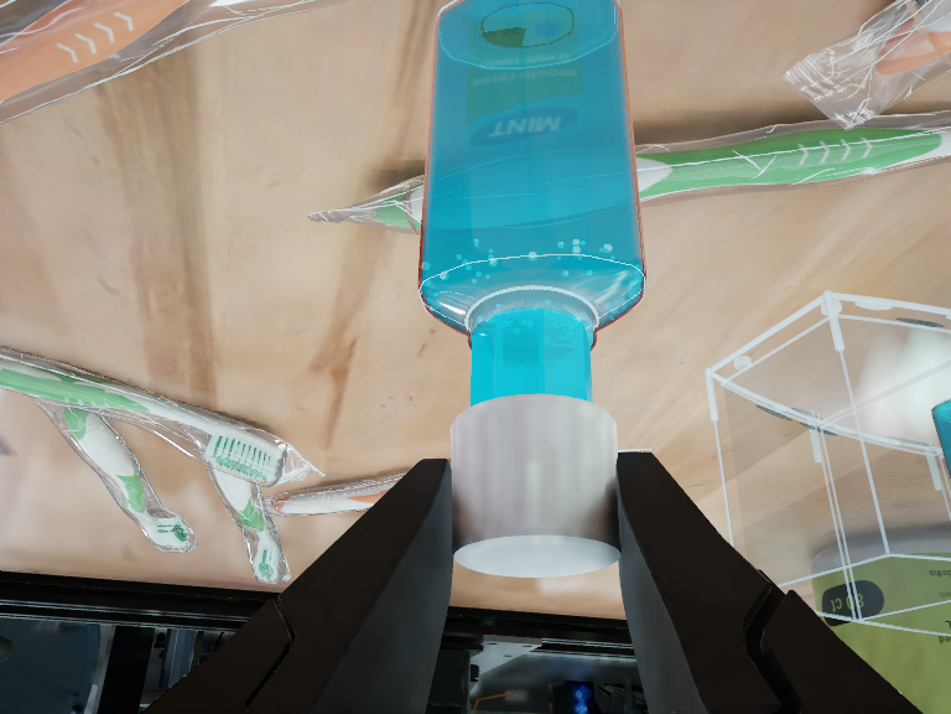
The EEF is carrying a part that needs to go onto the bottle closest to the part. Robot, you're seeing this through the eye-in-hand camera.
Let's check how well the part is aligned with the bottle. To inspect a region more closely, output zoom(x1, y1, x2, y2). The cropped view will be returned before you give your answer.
zoom(410, 320, 710, 620)
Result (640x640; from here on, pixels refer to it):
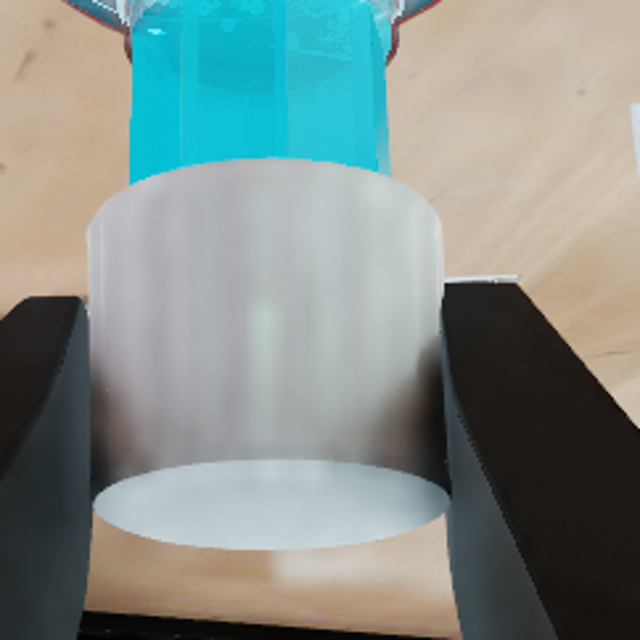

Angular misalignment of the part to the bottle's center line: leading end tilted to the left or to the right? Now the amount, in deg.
1° left

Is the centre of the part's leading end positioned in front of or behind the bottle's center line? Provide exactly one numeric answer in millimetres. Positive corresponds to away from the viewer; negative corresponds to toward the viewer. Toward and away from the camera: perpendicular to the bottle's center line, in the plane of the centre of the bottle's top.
-2

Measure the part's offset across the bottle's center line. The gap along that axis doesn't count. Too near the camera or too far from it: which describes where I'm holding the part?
Too near the camera.

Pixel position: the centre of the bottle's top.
(260, 214)

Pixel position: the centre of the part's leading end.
(262, 231)

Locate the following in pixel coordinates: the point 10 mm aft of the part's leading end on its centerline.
(267, 379)

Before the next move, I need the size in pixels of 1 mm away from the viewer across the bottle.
6.2

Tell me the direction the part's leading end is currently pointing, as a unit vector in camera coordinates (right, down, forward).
[0.01, -0.88, 0.47]

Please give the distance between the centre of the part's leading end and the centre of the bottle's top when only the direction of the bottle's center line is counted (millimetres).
2

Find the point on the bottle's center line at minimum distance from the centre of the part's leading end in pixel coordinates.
(261, 247)

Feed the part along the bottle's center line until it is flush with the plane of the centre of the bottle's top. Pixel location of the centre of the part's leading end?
(262, 198)
